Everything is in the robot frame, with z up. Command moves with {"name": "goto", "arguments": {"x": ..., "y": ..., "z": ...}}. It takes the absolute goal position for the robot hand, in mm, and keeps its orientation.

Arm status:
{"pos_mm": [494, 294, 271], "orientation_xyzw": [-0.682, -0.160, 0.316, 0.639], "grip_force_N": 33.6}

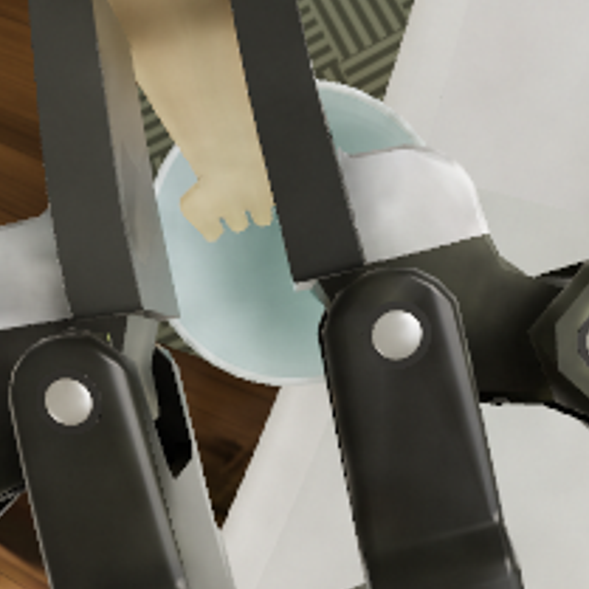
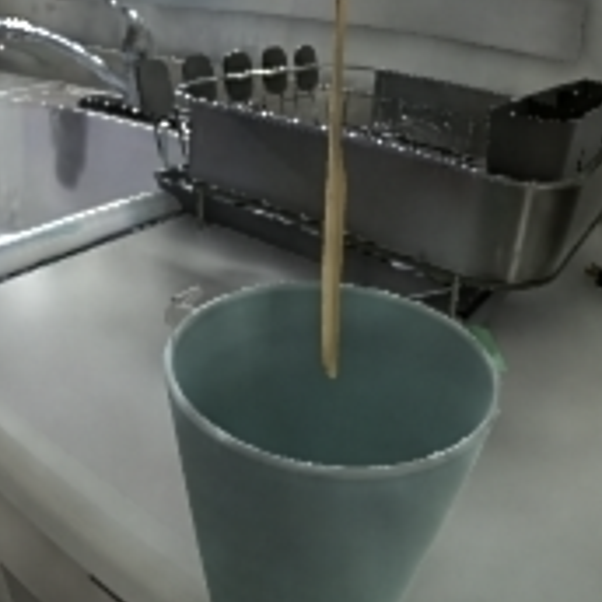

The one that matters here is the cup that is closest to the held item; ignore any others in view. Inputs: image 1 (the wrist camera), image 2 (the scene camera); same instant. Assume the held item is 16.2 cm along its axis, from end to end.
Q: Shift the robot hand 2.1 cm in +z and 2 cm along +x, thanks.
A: {"name": "goto", "arguments": {"x": 514, "y": 294, "z": 292}}
